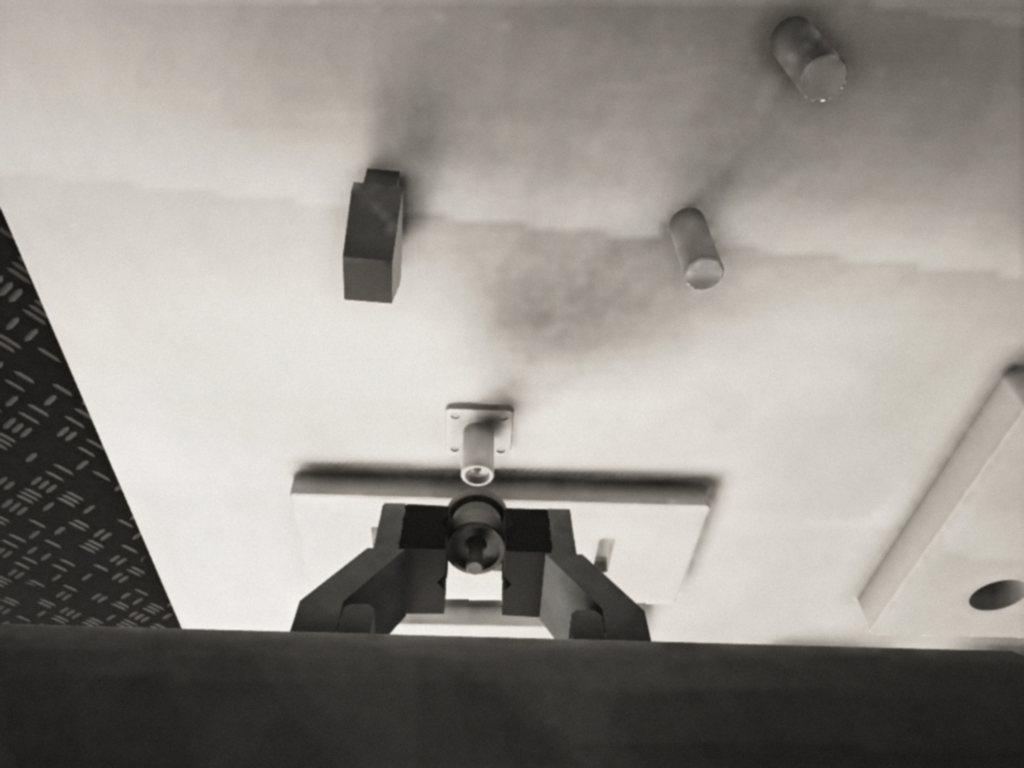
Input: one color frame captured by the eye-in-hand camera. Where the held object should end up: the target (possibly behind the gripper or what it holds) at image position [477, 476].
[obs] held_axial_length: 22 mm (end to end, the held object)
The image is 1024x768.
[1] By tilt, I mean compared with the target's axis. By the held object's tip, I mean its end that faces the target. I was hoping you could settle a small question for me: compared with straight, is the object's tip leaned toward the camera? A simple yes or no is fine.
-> No
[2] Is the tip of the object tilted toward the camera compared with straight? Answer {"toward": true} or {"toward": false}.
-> {"toward": false}
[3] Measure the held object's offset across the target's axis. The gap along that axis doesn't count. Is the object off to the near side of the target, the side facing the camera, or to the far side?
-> near
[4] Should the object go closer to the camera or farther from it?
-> Farther
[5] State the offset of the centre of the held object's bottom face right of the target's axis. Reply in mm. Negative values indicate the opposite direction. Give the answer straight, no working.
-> 0
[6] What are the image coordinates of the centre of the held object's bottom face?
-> (477, 514)
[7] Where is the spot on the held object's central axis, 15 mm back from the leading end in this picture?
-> (475, 549)
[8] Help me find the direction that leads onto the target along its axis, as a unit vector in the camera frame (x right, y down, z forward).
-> [-0.01, -0.67, 0.74]
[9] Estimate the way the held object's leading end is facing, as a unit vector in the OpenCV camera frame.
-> [-0.02, -0.35, 0.94]
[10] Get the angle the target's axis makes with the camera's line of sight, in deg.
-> 49.2
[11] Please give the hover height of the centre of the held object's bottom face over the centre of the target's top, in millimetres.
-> 13
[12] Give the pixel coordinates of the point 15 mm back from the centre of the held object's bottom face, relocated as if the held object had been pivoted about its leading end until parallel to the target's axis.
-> (475, 568)
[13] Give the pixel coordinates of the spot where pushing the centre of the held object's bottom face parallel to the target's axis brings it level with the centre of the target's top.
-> (478, 472)
